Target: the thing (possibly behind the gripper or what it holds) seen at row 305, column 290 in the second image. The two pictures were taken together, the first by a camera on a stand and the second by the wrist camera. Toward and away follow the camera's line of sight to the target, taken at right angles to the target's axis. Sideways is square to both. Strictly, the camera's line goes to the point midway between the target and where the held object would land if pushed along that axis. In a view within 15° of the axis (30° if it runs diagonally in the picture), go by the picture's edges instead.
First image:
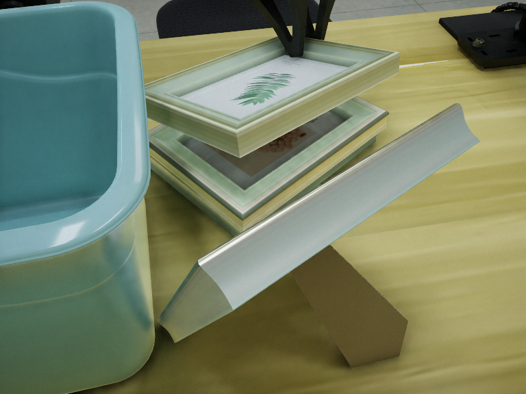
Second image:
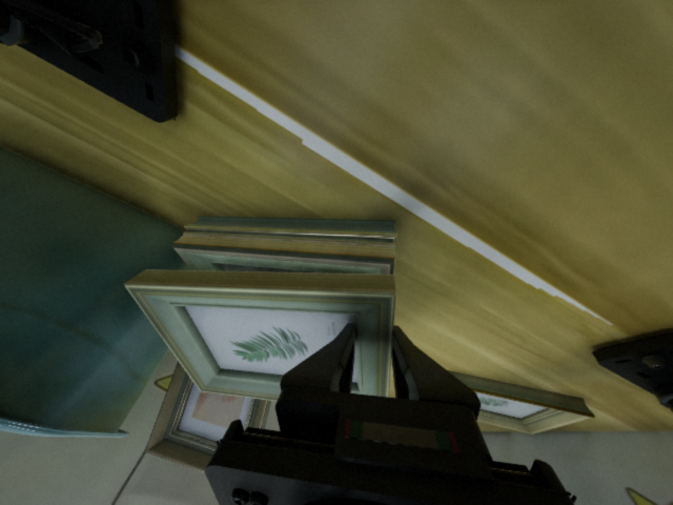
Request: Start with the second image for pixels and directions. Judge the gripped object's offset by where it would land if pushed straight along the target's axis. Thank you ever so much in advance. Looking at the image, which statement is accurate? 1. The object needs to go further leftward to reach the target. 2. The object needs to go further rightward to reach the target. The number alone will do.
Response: 1
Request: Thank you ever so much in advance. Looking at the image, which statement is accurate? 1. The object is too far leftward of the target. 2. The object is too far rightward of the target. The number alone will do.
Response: 2
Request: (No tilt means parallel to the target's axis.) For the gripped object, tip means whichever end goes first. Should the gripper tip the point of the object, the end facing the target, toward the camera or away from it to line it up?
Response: Toward the camera
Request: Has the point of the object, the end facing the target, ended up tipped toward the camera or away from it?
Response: Away from it
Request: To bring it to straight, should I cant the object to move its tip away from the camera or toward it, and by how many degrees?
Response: Tip toward the camera, 14°
